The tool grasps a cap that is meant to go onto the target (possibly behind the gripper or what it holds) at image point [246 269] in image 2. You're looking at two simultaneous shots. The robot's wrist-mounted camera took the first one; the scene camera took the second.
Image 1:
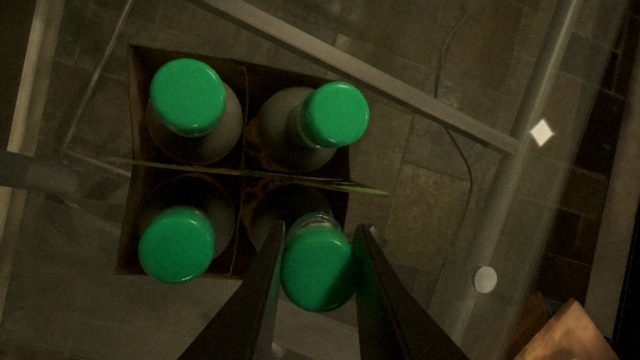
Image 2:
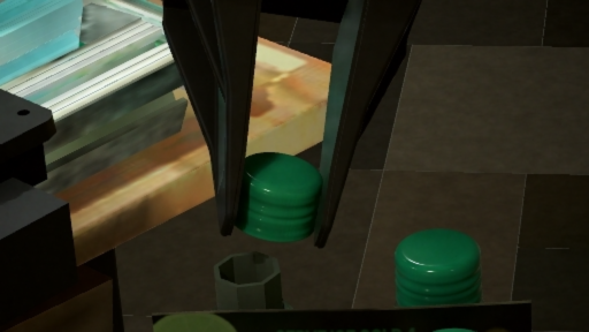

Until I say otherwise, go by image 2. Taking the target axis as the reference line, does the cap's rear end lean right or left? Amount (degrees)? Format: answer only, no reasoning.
14° right

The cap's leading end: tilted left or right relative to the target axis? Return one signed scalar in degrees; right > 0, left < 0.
-14
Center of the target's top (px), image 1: (327,251)
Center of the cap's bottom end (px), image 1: (318,261)
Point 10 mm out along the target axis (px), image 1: (335,257)
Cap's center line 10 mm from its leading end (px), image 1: (319,269)
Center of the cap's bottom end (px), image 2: (271,220)
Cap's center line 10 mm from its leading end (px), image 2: (277,190)
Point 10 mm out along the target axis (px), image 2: (244,239)
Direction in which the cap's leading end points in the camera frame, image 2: [-0.17, 0.88, 0.45]
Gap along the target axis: 16 mm
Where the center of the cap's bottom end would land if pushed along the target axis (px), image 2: (275,267)
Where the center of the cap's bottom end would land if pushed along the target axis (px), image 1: (307,251)

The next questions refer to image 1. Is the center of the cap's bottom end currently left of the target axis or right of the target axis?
Left

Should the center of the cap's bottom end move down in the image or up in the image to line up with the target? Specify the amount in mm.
1 mm down
